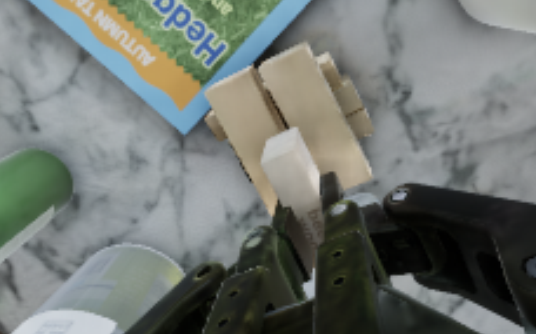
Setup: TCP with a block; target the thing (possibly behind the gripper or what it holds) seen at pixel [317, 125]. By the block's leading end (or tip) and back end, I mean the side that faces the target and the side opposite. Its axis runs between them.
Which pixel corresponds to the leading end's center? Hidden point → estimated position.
[315, 202]
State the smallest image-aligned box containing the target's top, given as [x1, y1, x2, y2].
[256, 44, 374, 198]
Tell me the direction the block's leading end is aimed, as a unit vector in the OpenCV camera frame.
[0.05, -0.21, 0.98]
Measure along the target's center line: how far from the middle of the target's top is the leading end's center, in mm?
Unclear at this size: probably 1 to 20 mm. A closer look would settle it.
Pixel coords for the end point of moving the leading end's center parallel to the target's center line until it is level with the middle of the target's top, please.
[315, 183]
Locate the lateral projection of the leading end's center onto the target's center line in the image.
[316, 139]
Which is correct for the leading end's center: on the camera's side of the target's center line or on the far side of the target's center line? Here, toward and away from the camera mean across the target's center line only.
far side
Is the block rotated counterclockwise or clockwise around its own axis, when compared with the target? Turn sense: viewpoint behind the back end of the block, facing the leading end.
clockwise
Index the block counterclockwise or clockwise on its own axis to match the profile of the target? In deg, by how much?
counterclockwise, 3°
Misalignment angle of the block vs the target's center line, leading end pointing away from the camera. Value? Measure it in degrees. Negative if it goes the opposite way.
3
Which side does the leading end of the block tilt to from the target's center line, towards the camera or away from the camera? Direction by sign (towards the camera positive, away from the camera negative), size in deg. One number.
-3
